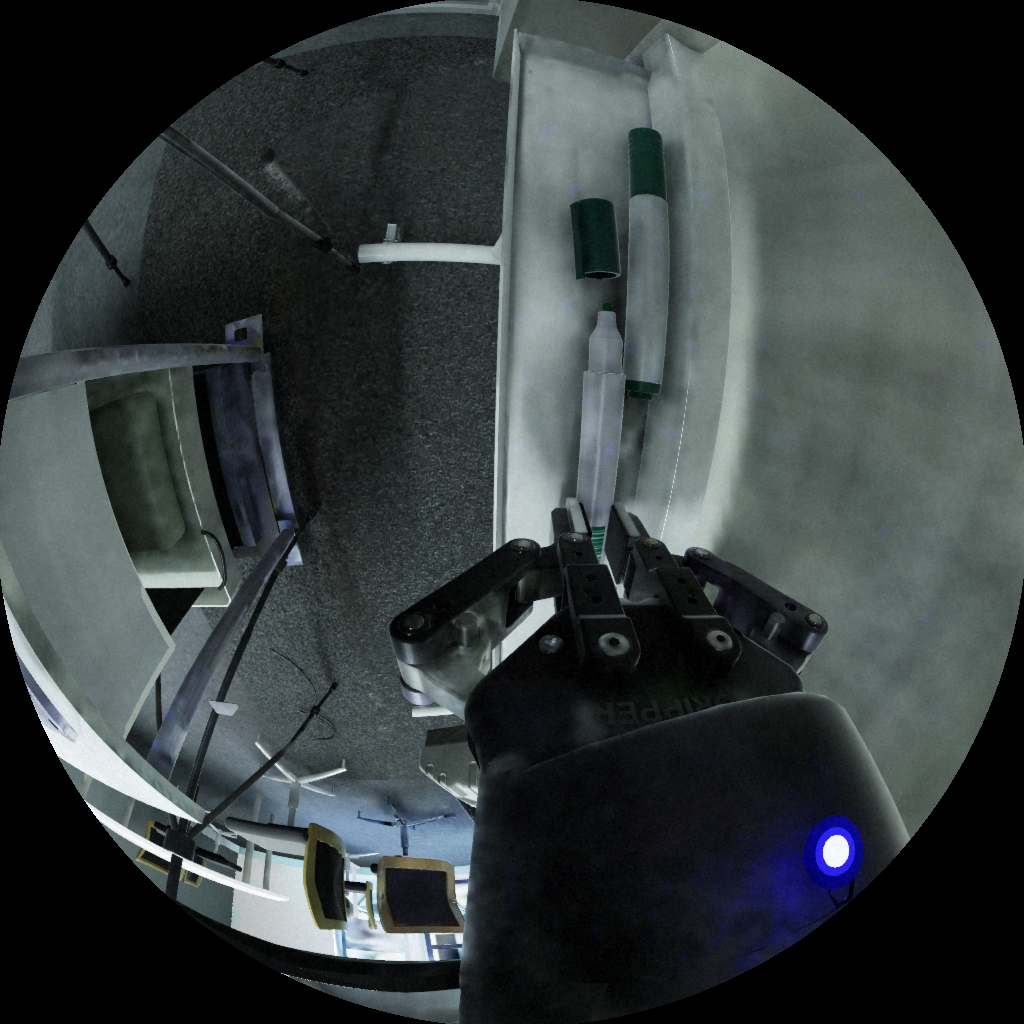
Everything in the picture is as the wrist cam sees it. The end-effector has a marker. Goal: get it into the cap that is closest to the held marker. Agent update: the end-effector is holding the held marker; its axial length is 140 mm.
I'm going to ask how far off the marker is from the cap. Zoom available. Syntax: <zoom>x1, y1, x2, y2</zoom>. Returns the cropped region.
<zoom>530, 240, 670, 380</zoom>
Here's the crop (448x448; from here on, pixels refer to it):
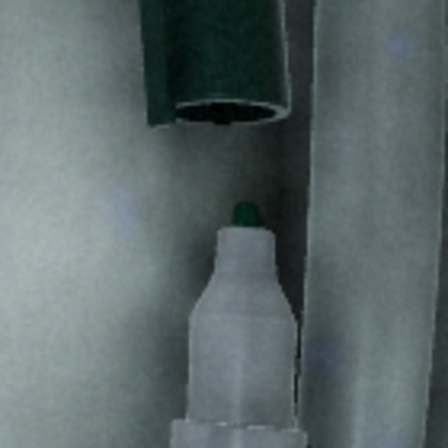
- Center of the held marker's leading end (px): (246, 201)
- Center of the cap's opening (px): (223, 113)
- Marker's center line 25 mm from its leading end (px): (241, 387)
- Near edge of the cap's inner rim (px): (221, 102)
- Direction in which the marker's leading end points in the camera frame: [0.01, -0.92, -0.39]
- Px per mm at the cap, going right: 7.8
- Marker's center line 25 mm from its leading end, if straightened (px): (253, 388)
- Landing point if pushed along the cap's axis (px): (241, 112)
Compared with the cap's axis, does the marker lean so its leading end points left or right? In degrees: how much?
Right, 4 degrees
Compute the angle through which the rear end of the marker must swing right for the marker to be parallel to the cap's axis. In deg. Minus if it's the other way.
+4
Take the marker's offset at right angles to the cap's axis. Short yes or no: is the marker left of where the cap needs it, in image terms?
No
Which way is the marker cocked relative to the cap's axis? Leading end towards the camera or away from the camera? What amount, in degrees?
Away, 4 degrees
